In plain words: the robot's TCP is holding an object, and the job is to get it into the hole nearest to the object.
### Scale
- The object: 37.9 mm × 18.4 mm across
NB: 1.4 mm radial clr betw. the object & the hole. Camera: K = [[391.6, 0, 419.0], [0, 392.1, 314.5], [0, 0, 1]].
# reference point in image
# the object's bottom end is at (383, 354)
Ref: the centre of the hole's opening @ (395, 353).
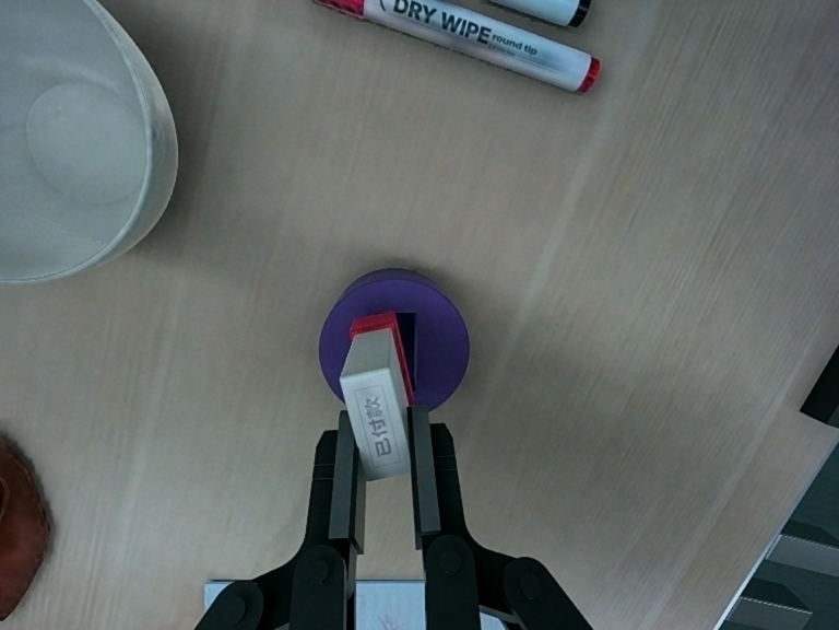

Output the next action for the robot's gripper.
Turn the object 12° clockwise, as seen from its tail end. Shift the object 6 mm right and 5 mm away from the camera. Then push it straight in.
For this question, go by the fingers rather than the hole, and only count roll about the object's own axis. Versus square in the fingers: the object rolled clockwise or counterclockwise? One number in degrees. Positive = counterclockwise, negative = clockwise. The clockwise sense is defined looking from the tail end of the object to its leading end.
9
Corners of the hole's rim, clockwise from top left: (372, 313), (417, 312), (416, 391), (374, 391)
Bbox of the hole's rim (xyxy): [372, 312, 417, 391]
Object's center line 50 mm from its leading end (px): (379, 402)
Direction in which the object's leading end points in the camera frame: [-0.06, -0.22, 0.97]
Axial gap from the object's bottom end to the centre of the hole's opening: 14 mm
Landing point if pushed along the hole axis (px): (383, 344)
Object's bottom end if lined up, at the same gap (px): (395, 363)
